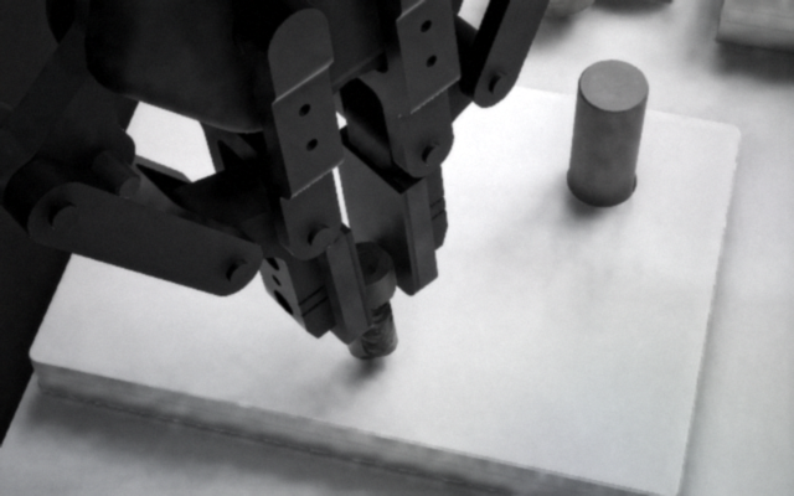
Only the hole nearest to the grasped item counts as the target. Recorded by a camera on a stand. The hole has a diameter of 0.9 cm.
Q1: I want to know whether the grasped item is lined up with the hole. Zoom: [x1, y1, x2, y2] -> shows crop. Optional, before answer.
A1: [290, 230, 480, 420]
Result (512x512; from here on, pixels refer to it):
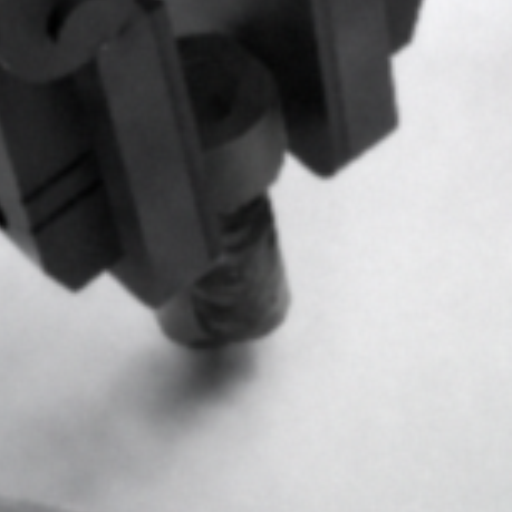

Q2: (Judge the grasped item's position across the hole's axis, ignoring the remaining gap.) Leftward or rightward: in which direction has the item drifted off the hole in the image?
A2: Rightward

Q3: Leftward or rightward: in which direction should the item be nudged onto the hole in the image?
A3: Leftward

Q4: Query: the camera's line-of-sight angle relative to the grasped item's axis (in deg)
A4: 38°

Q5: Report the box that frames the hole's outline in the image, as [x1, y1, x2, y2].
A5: [151, 256, 256, 347]

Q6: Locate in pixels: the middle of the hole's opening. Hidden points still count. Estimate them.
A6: (204, 302)

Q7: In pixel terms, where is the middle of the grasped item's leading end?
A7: (243, 307)

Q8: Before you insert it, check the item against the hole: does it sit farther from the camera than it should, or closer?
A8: Closer

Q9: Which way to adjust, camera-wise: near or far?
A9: Far.

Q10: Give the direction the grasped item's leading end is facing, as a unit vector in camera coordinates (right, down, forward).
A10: [0.13, 0.65, 0.75]

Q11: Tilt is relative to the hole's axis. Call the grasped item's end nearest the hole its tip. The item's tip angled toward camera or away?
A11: toward

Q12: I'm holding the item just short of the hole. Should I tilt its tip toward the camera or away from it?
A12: Away from the camera.

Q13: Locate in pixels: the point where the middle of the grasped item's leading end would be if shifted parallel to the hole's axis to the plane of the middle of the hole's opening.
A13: (245, 332)

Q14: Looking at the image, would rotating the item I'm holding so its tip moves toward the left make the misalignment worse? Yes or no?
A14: No

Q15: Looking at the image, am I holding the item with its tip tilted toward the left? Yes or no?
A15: No

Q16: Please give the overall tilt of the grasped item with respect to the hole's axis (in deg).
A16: 9°
